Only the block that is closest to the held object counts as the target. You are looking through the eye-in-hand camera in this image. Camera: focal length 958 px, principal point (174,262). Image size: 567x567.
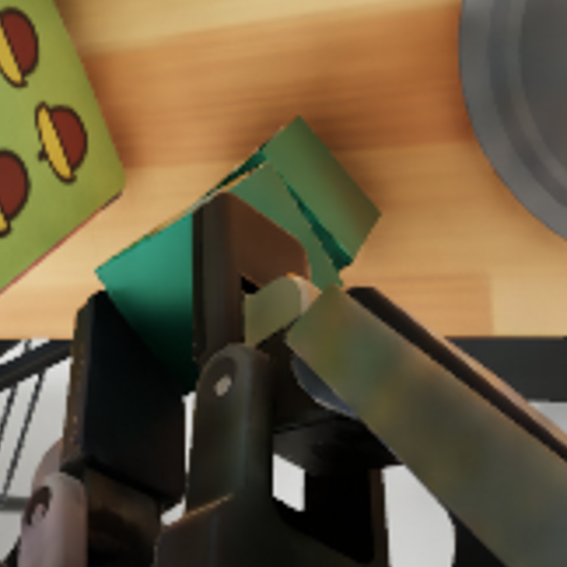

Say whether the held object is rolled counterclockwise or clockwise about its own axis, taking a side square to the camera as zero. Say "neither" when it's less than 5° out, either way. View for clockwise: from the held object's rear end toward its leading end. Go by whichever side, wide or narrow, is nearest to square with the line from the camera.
Clockwise

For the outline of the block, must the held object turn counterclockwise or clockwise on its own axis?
Counterclockwise

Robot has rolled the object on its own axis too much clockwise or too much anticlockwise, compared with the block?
clockwise

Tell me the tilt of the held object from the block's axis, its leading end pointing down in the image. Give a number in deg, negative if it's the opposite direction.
+3

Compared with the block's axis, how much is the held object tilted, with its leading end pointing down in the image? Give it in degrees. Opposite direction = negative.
+3
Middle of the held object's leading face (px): (249,254)
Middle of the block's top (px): (254,246)
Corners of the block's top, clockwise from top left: (161,230), (259,148), (354,262), (250,335)
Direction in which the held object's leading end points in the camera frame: [0.41, -0.32, 0.86]
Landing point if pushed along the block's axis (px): (254,248)
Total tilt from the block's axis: 4°
